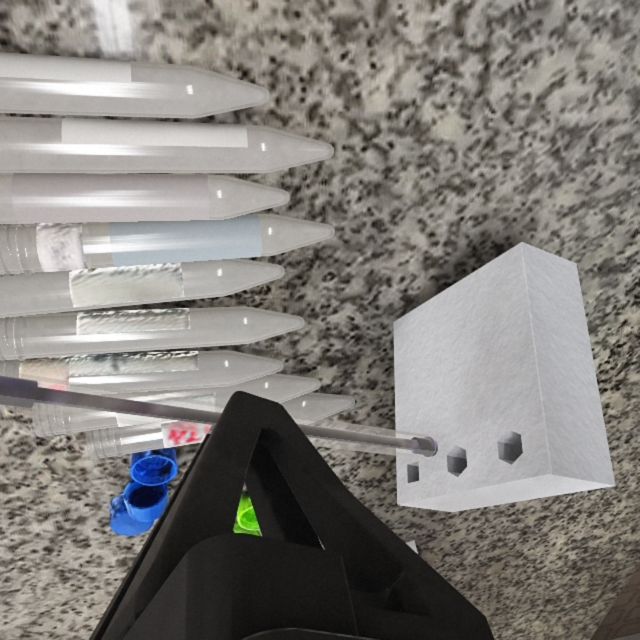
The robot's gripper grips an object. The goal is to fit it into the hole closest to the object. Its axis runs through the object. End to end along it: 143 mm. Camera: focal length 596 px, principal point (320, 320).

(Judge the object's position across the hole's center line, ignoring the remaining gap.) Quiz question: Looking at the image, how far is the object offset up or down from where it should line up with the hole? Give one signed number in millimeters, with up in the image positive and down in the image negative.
+2.9 mm
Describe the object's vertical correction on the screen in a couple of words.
Move it down
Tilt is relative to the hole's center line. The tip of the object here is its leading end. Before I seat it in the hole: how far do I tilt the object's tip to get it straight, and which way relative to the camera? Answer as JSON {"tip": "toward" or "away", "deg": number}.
{"tip": "toward", "deg": 9.7}
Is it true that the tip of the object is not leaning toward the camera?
Yes
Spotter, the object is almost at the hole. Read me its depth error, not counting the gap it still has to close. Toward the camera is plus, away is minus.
+3.0 mm
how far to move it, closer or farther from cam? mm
farther, 3.0 mm
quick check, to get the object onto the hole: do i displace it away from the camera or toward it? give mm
away from the camera, 3.0 mm
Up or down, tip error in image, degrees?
Up 1.9°
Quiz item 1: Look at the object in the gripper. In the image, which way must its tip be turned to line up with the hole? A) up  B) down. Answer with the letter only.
B
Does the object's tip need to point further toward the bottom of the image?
Yes
